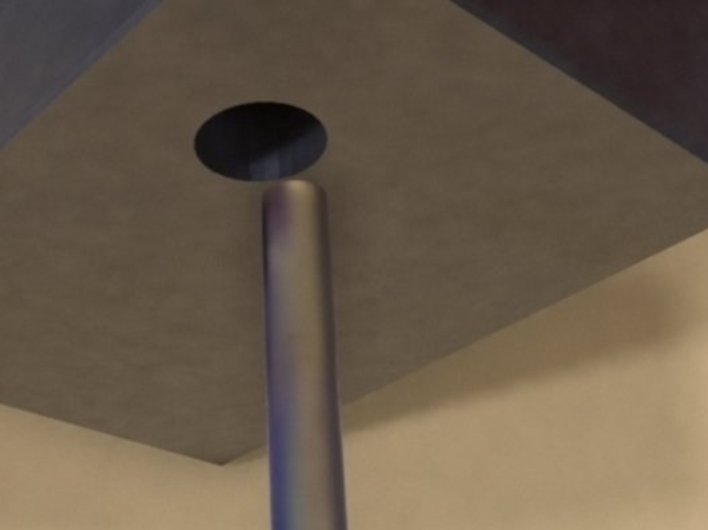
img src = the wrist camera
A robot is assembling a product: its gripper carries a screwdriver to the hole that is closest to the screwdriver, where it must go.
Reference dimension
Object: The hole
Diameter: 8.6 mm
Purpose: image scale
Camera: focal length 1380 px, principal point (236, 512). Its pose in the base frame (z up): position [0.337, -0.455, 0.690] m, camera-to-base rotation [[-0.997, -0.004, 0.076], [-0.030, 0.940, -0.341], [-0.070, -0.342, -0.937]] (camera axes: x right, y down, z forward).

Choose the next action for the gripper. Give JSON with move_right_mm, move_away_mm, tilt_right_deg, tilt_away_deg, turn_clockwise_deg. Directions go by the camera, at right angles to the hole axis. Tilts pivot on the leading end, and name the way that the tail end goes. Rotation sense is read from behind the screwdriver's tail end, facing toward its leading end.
{"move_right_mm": -1.8, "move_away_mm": 4.4, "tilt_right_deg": 1, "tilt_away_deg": 0, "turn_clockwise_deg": 0}

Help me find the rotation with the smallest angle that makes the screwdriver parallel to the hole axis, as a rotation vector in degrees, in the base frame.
[0, 0, 1]

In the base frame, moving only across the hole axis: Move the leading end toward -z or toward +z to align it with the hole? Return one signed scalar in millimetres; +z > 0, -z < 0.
-4

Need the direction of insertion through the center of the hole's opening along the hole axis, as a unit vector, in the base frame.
[0.07, -1.00, 0.00]
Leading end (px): (293, 199)
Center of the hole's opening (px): (260, 143)
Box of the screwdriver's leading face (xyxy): [260, 180, 327, 217]
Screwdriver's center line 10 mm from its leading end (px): (300, 350)
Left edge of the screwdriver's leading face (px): (259, 201)
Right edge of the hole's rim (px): (327, 139)
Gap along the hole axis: 7 mm
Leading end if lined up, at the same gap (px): (265, 240)
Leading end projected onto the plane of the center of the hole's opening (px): (287, 99)
